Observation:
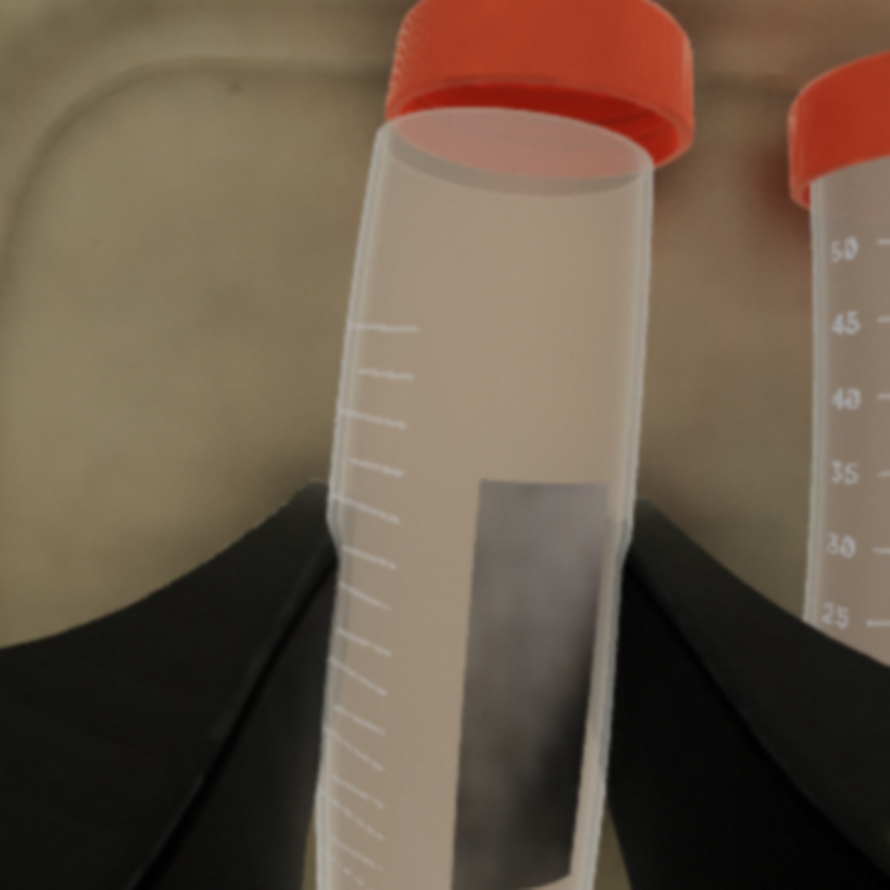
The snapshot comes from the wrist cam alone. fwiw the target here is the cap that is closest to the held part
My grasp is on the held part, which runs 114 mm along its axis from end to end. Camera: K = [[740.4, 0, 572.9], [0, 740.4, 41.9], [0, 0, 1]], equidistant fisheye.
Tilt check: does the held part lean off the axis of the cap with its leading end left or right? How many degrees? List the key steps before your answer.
Leading end at [513, 160]
50 mm back along its center line: [470, 630]
If it were straight, that would be at [478, 627]
The difference has a component of 6.9 px left
At about 10.23 px/mm, that's 6.9 / 10.23 = 0.7 mm
Its back end leans asin(0.7 / 50) = 1° that way, so its leading end points right
Answer: Right, 1°
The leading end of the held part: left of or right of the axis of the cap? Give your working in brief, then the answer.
Leading end at [513, 160], cap at [538, 138]
Gap along the axis ≈ 3.9 mm
Pushed straight in, it lands at [517, 126]
Its miss has a component of 21.8 px left
Scale that way ≈ 9.0 px/mm
Offset = 21.8 / 9.0 = 2.4 mm
Answer: Left
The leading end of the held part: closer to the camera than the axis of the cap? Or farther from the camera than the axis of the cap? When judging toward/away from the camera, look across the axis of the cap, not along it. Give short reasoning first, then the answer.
Leading end at [513, 160], cap at [538, 138]
Gap along the axis ≈ 3.9 mm
Pushed straight in, it lands at [517, 126]
Its miss has a component of 9.6 px closer to the camera
Scale that way ≈ 2.88 px/mm
Offset = 9.6 / 2.88 = 3.3 mm
Answer: Closer
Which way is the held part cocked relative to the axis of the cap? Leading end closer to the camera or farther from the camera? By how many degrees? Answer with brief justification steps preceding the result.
Leading end at [513, 160]
50 mm back along its center line: [470, 630]
If it were straight, that would be at [478, 627]
The difference has a component of 3.5 px closer to the camera
At about 3.12 px/mm, that's 3.5 / 3.12 = 1.1 mm
Its back end leans asin(1.1 / 50) = 1° that way, so its leading end points farther from the camera
Answer: Farther, 1°
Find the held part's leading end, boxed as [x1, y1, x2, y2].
[377, 107, 653, 198]
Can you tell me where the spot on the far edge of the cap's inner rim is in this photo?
[533, 175]
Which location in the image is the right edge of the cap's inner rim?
[677, 149]
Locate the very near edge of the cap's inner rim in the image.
[545, 83]
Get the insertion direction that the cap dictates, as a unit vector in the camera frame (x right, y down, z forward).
[0.06, -0.90, 0.44]
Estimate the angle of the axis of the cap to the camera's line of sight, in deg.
72°
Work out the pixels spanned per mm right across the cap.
8.8
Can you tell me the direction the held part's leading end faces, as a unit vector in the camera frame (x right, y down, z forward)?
[0.07, -0.89, 0.46]
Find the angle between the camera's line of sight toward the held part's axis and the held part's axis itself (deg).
72°
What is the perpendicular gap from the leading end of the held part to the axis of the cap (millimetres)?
4.1 mm
